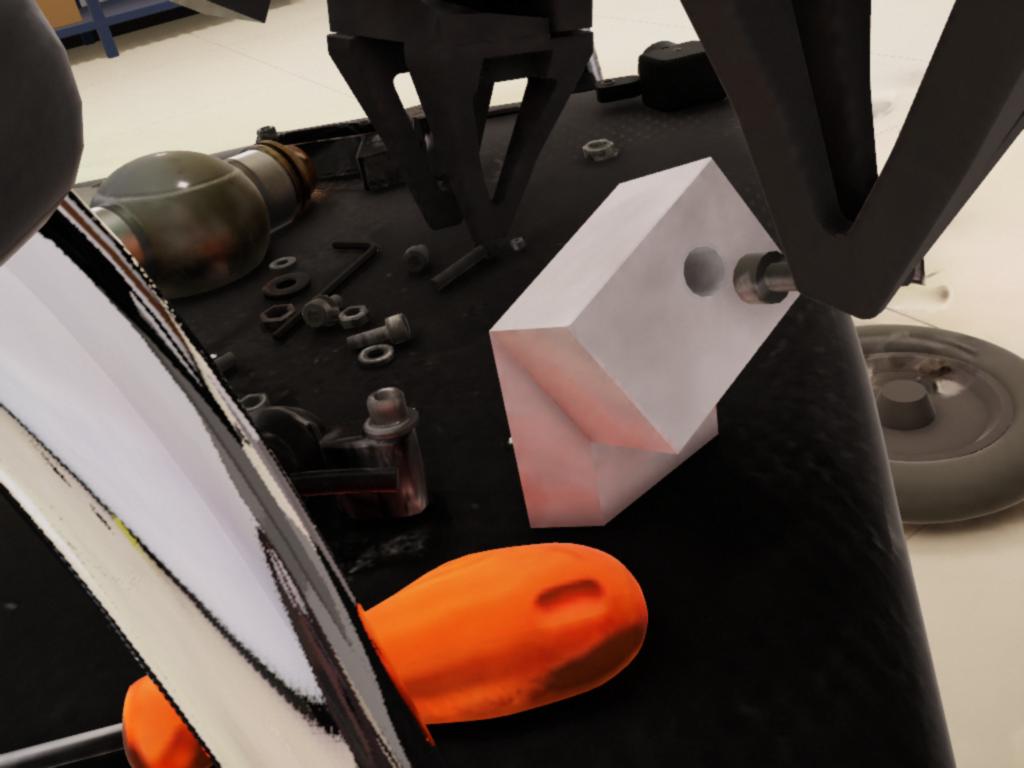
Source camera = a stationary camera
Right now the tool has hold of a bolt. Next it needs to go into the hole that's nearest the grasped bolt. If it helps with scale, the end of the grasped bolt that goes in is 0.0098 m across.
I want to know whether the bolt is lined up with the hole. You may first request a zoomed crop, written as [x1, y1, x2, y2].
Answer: [600, 180, 790, 370]
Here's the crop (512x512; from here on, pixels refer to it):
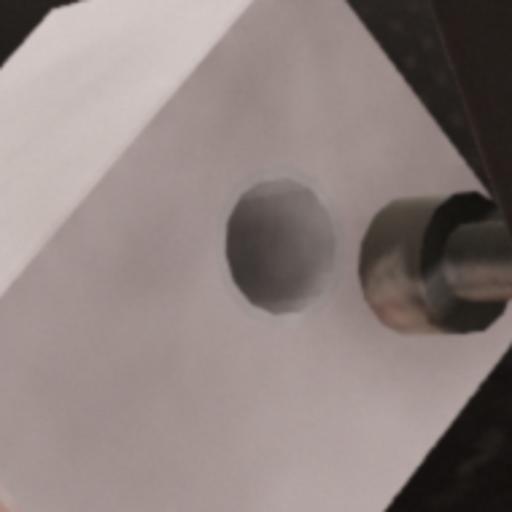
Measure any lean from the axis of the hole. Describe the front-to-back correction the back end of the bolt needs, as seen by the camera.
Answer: Leaning toward the camera
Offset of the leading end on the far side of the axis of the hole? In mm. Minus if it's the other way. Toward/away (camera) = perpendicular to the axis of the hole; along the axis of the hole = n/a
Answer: -1.2
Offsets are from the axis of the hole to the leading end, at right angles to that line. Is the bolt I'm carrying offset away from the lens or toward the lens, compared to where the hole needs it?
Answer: It's offset toward the lens.
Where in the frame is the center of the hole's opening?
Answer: (281, 246)
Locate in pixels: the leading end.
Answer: (401, 266)
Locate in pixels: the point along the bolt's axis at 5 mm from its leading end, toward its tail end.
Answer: (457, 263)
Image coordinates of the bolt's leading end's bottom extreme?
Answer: (406, 336)
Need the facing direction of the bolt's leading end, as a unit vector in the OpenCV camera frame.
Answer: [-0.56, -0.05, 0.83]
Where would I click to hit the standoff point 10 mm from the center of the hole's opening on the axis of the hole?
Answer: (369, 234)
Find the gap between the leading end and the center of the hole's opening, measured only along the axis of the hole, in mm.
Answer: 14.4 mm
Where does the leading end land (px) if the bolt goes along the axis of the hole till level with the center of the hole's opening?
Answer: (271, 281)
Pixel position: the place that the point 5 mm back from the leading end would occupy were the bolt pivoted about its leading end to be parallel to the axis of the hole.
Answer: (451, 260)
